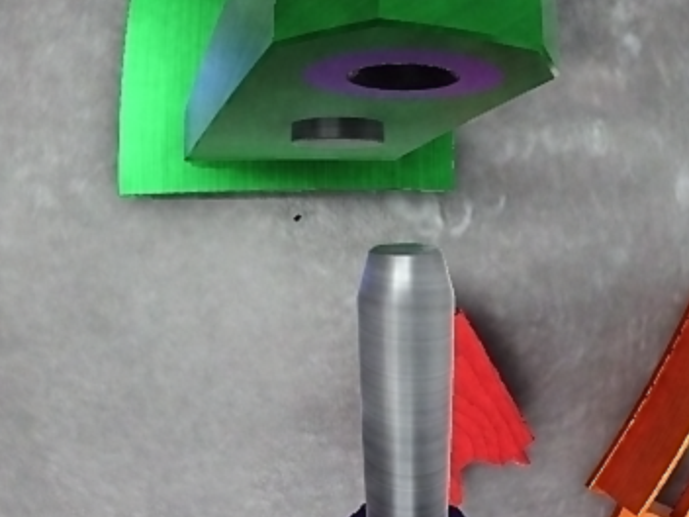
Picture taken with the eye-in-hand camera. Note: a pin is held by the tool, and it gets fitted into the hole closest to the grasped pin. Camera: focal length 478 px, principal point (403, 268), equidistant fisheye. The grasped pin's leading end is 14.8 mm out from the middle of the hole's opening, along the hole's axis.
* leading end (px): (405, 247)
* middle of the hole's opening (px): (402, 77)
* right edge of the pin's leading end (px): (446, 246)
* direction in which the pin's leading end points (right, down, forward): [-0.01, -0.99, -0.16]
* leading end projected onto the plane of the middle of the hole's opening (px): (404, 64)

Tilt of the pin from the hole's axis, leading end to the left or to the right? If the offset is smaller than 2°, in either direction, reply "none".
none

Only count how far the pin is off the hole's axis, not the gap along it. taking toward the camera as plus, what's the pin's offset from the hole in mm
+5 mm

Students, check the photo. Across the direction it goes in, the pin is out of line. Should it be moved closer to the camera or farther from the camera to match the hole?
Farther

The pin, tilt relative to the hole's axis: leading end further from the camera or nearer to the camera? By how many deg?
0°
